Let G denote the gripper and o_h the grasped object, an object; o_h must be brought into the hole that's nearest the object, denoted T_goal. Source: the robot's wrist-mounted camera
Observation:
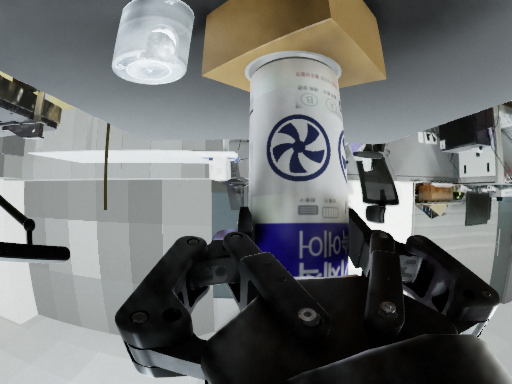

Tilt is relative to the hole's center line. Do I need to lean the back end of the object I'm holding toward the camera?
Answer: No.

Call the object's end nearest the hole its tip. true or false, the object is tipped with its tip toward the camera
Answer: false
